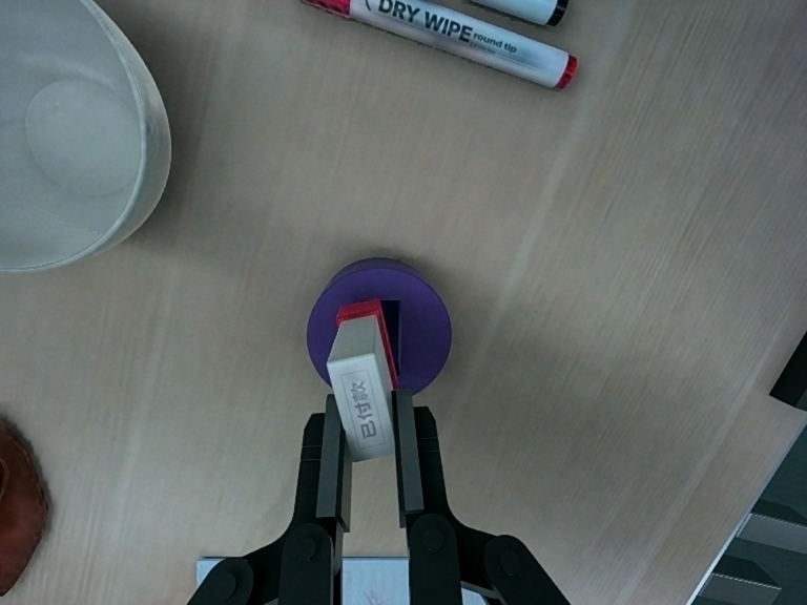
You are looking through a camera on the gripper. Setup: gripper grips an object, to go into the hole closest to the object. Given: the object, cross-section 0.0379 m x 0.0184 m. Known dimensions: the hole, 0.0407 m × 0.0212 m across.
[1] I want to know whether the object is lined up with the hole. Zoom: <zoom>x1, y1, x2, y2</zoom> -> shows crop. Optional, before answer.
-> <zoom>290, 250, 510, 470</zoom>
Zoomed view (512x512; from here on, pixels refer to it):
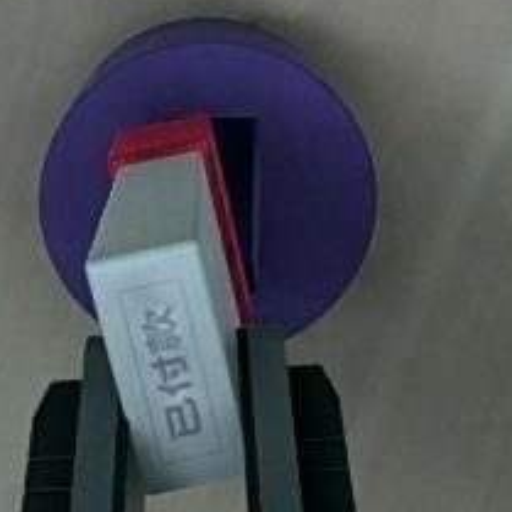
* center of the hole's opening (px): (210, 208)
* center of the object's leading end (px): (184, 210)
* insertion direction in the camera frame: [-0.08, -0.25, 0.97]
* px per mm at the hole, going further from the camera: 4.3
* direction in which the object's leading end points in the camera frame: [-0.06, -0.22, 0.97]
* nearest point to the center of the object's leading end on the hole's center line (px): (211, 231)
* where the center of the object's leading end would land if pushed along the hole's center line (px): (184, 188)

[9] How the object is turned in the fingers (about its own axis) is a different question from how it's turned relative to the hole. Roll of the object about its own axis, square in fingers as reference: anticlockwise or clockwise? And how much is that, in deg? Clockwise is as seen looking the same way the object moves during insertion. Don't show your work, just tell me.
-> 9 degrees anticlockwise

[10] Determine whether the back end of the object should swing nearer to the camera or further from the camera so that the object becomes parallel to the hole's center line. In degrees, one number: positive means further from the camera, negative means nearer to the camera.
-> 1

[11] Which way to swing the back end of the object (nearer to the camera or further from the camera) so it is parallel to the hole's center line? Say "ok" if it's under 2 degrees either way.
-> ok

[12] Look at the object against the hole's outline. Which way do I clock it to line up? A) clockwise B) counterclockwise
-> A

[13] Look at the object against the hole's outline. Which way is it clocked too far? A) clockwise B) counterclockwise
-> B

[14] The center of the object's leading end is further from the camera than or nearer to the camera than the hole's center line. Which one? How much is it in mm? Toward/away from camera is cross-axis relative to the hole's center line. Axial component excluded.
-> 5 mm nearer

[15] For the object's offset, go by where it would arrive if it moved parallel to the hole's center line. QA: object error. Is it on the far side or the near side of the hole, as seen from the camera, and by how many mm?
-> Near side, 5 mm
